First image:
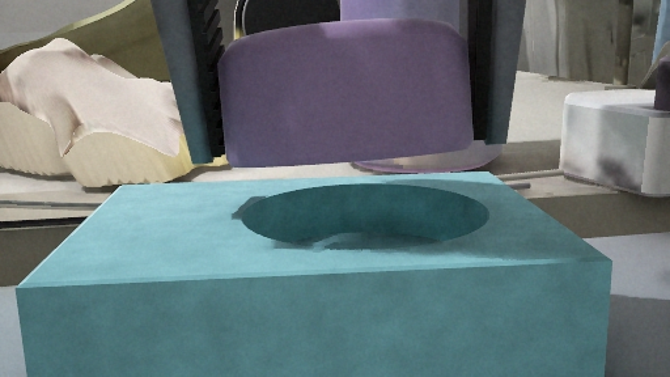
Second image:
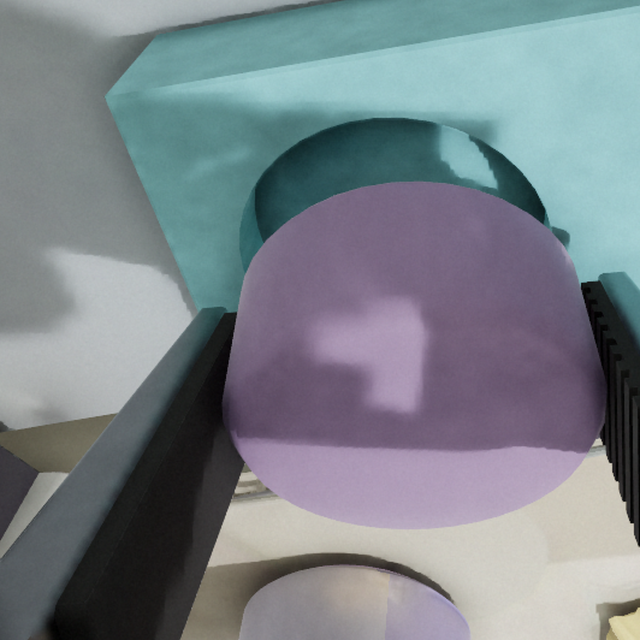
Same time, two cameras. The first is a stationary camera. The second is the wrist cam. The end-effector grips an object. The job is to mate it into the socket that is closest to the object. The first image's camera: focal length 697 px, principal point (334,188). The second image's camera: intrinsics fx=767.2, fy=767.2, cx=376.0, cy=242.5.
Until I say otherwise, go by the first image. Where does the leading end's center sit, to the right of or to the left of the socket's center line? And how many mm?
3.2 mm left
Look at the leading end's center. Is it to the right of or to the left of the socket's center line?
left
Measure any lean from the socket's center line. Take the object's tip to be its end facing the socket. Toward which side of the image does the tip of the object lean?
Right
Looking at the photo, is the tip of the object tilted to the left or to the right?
To the right.
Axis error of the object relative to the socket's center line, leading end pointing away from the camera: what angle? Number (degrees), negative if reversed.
-8
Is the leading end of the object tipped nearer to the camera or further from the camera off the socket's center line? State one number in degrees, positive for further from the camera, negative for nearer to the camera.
-8
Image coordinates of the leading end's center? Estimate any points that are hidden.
(349,156)
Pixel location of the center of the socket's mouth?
(364,210)
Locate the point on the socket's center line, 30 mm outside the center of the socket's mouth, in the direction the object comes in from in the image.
(362,80)
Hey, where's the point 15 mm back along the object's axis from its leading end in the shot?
(344,90)
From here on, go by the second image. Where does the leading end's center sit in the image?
(409,307)
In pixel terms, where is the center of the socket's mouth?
(394,259)
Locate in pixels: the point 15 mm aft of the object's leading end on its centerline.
(412,379)
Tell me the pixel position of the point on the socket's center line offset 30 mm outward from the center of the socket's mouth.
(383,378)
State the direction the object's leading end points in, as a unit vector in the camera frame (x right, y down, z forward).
[0.00, -0.68, 0.73]
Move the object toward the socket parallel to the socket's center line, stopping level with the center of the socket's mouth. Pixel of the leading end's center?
(411,261)
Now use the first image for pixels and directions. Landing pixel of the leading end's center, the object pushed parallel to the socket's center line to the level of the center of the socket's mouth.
(350,210)
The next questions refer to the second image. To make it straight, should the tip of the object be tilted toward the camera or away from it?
The tip should be tilted 8° away from the camera.
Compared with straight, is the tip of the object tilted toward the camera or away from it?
The tip is tilted 8° toward the camera.
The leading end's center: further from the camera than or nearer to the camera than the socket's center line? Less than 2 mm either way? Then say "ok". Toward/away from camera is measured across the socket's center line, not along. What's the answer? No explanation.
ok
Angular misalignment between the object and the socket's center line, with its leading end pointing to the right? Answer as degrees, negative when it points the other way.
-5
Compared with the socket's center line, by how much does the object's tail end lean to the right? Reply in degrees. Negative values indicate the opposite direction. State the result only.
5
